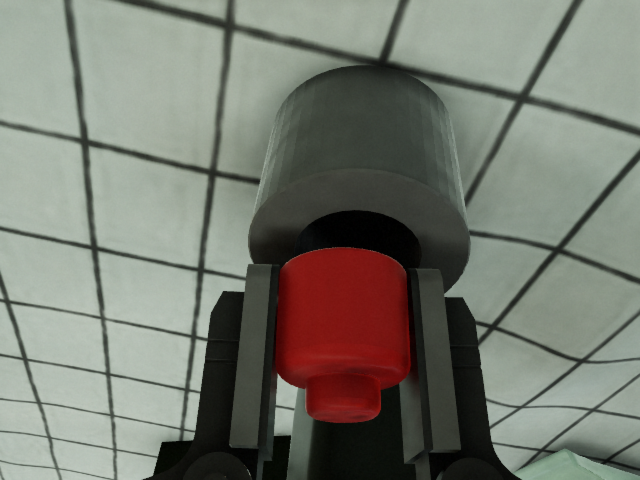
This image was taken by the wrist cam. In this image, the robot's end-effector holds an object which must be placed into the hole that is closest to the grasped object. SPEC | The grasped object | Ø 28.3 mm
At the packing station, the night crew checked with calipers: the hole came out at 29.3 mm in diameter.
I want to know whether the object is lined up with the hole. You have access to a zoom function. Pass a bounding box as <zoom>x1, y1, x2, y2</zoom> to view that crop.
<zoom>90, 70, 450, 430</zoom>
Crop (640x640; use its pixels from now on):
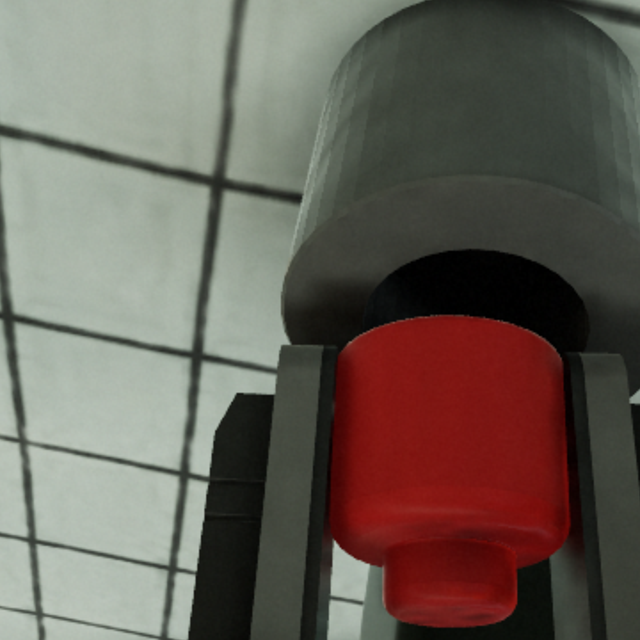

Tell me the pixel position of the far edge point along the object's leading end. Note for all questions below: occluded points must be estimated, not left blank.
(446, 411)

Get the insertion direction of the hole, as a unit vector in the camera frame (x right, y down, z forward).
[0.07, -0.73, 0.68]

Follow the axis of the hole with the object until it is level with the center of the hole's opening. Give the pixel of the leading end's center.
(450, 327)

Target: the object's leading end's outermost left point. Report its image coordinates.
(335, 365)

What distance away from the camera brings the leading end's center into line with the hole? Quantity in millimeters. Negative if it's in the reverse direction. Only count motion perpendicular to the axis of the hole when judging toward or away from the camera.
0.6

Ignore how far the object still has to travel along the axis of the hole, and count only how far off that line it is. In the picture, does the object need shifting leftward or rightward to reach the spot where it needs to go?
It needs shifting rightward.

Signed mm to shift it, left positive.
-3.2 mm

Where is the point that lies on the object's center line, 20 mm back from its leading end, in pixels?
(448, 522)

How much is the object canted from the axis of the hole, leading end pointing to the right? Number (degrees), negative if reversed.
-3

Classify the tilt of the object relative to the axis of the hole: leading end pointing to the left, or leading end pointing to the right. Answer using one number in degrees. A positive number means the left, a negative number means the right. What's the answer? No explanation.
3

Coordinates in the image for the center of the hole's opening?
(475, 331)

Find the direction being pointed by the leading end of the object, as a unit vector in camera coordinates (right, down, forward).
[0.02, -0.87, 0.50]

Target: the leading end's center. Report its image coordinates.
(448, 366)

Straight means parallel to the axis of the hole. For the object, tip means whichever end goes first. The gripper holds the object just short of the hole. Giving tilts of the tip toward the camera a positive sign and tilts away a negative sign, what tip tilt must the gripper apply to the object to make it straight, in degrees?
-14°
